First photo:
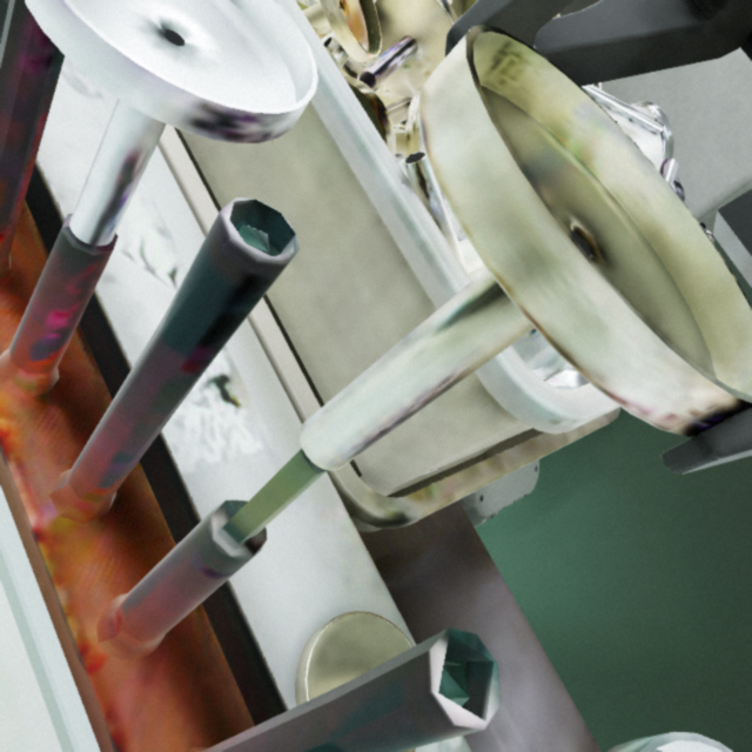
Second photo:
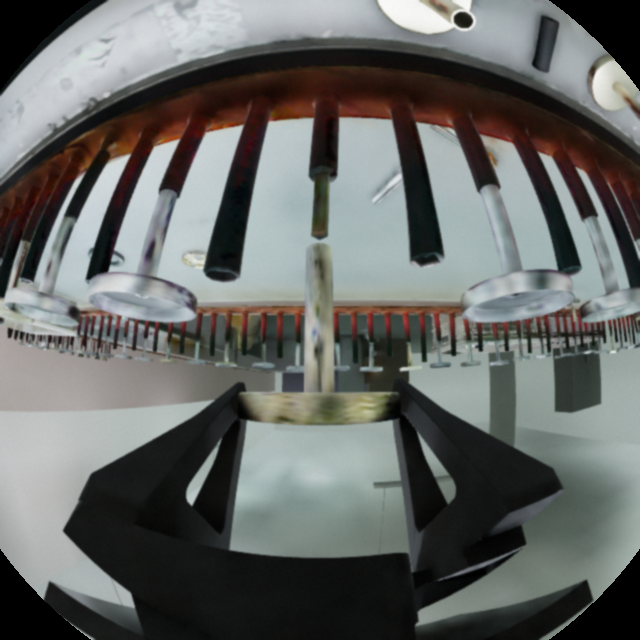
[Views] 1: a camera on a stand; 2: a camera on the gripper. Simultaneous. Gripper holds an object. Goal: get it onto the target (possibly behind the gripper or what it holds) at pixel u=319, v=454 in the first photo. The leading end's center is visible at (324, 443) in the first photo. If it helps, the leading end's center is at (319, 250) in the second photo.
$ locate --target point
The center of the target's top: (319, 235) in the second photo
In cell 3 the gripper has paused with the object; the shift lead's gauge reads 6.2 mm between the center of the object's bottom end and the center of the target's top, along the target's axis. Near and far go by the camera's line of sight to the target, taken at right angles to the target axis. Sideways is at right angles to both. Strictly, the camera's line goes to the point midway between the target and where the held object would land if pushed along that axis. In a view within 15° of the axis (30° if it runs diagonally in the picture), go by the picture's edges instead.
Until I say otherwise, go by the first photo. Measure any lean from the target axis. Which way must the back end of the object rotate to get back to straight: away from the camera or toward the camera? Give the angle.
Toward the camera, 4°
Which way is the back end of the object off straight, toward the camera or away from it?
Away from the camera, by 4°.
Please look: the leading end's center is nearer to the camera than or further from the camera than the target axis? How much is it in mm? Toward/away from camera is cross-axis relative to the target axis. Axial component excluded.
Nearer, 2 mm
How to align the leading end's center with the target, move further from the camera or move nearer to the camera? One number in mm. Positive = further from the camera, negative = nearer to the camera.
2
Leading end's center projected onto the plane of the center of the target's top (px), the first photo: (309, 456)
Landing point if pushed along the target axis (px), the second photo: (319, 238)
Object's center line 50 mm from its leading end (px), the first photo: (497, 308)
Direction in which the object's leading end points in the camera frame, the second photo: [0.00, -0.96, 0.29]
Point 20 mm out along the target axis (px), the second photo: (319, 274)
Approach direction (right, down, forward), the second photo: [0.01, -0.98, 0.22]
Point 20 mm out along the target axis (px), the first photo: (370, 411)
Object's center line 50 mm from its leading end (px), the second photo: (319, 354)
